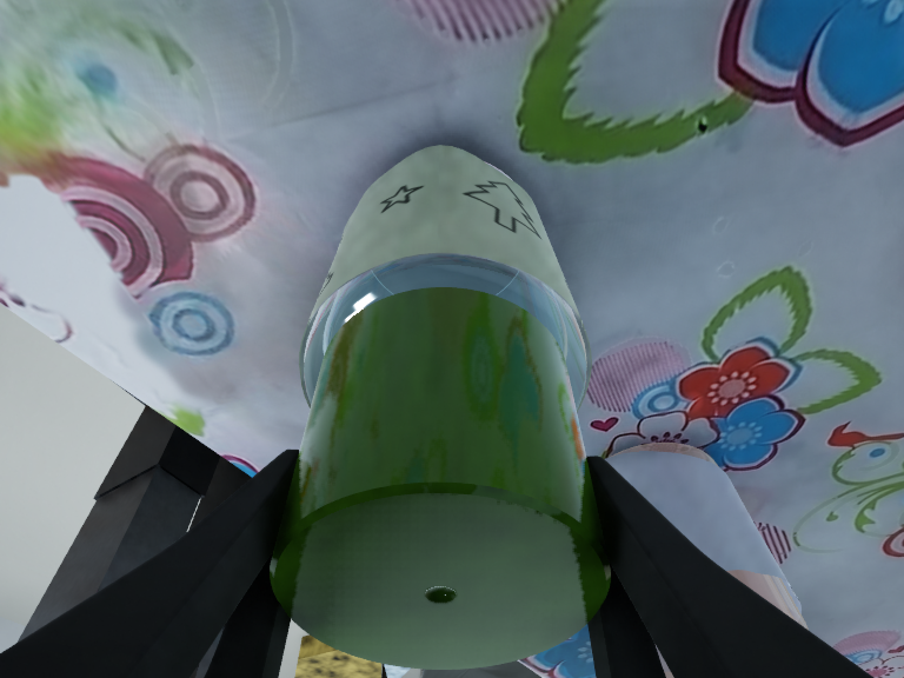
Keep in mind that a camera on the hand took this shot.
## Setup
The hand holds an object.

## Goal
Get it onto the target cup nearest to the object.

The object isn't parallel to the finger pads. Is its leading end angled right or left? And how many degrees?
Left, 1 degree
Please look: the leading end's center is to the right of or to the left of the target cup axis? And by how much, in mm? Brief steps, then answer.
Leading end at (444, 390), target cup at (445, 390)
Gap along the axis ≈ 7.6 mm
Pushed straight on, it lands at (444, 367)
Its miss has a component of 1.2 px left
Scale that way ≈ 4.45 px/mm
Offset = 1.2 / 4.45 = 0.3 mm
So: Left, 0.3 mm
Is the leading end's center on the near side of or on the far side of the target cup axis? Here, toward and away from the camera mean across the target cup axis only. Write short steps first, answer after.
Leading end at (444, 390), target cup at (445, 390)
Gap along the axis ≈ 7.6 mm
Pushed straight on, it lands at (444, 367)
Its miss has a component of 23.4 px to the near side
Scale that way ≈ 3.35 px/mm
Offset = 23.4 / 3.35 = 7.0 mm
So: Near side
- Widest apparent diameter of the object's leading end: 247 px
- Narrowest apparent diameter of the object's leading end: 183 px
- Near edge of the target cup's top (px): (445, 270)
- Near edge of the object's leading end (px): (444, 287)
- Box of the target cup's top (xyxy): [305, 272, 584, 480]
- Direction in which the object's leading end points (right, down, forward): [0.00, -0.62, 0.79]
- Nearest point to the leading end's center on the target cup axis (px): (445, 414)
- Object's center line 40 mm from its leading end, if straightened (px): (444, 561)
